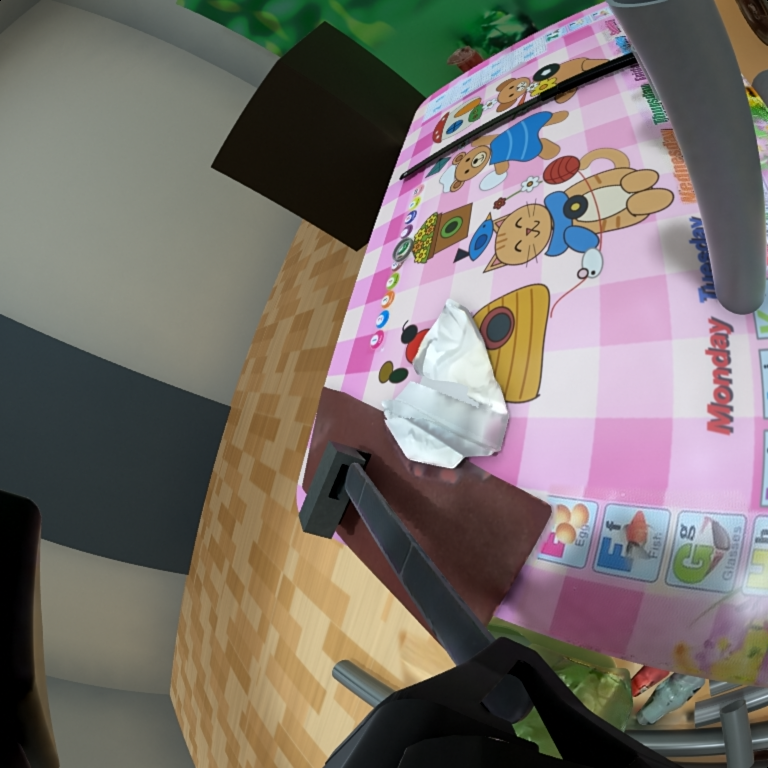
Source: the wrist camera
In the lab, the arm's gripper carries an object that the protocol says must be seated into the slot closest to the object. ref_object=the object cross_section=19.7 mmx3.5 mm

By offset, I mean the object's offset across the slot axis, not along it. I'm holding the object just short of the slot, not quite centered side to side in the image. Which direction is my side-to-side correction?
Leftward.
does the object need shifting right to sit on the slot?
no
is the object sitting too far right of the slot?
yes
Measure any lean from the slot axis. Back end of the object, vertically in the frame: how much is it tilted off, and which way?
5°, down
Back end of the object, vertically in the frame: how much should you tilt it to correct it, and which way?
5°, up
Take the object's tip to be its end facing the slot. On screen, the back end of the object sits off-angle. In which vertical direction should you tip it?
Up
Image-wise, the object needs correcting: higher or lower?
Lower
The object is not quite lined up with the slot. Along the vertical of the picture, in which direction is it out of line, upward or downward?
Upward
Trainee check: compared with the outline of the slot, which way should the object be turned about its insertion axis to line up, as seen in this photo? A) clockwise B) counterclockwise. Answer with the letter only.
A
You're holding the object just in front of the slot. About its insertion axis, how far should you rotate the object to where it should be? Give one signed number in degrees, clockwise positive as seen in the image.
+7°
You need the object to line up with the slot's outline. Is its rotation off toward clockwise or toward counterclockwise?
It's off toward counterclockwise.
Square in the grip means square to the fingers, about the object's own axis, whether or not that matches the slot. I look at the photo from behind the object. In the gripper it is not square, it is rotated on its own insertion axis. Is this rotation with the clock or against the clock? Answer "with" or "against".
against
